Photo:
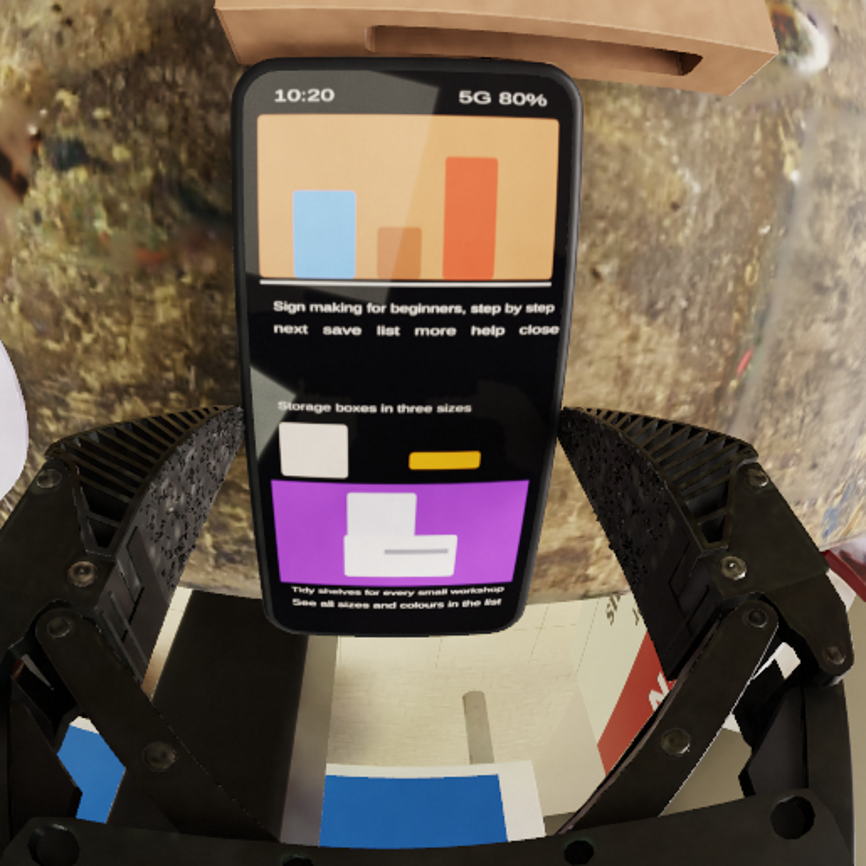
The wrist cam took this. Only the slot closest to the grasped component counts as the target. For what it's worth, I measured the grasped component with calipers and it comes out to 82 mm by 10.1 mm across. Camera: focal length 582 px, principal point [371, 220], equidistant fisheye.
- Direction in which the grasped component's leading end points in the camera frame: [0.01, -0.99, -0.15]

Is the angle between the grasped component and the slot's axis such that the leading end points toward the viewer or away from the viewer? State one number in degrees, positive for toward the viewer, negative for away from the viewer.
23
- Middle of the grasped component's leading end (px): [409, 58]
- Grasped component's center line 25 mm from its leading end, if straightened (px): [408, 159]

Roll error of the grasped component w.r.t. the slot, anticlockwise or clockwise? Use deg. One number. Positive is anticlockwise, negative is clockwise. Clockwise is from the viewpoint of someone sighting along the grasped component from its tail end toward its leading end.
0
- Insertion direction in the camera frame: [0.04, -0.97, 0.25]
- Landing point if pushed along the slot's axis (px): [409, 44]

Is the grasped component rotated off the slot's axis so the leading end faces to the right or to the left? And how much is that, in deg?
3° right
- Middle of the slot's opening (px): [543, 48]
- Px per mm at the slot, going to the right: 4.2
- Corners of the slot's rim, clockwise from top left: [364, 24], [706, 55], [685, 76], [365, 51]
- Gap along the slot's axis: 3.7 mm
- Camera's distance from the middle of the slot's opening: 14.1 cm
